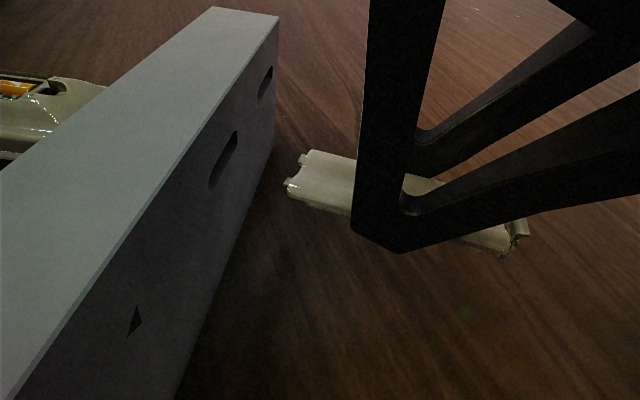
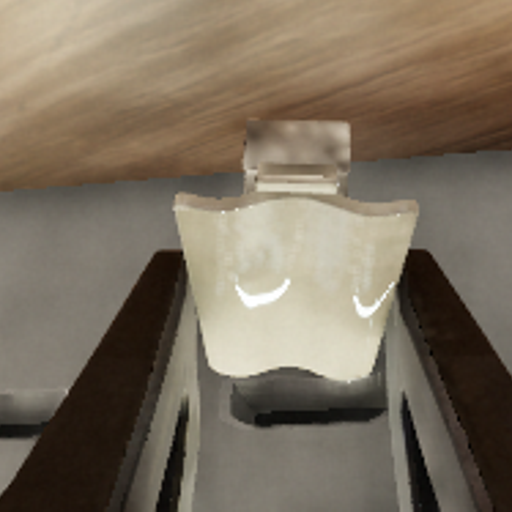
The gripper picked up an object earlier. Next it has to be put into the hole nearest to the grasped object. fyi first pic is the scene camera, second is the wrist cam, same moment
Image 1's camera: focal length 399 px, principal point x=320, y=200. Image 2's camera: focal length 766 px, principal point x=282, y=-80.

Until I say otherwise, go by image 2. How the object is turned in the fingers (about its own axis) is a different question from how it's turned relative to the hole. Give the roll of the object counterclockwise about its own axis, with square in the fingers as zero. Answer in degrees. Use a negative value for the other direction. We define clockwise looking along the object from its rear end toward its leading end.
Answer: -2
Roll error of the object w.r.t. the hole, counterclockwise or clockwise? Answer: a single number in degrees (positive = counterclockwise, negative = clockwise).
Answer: -2
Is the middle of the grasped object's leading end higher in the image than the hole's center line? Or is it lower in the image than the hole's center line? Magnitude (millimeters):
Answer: 0.0 mm
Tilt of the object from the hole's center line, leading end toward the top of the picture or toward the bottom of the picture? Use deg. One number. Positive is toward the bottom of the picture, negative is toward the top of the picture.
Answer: 0
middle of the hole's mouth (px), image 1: x=224, y=159
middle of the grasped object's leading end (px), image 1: x=292, y=169
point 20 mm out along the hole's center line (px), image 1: x=295, y=170
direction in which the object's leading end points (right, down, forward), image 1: [-0.96, -0.26, 0.14]
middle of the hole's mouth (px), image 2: x=309, y=400
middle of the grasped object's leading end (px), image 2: x=290, y=367
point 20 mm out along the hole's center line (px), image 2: x=290, y=365
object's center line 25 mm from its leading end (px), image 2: x=292, y=308
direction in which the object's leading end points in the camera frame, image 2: [0.00, 0.71, 0.71]
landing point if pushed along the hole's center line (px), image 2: x=307, y=400
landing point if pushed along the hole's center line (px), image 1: x=224, y=158
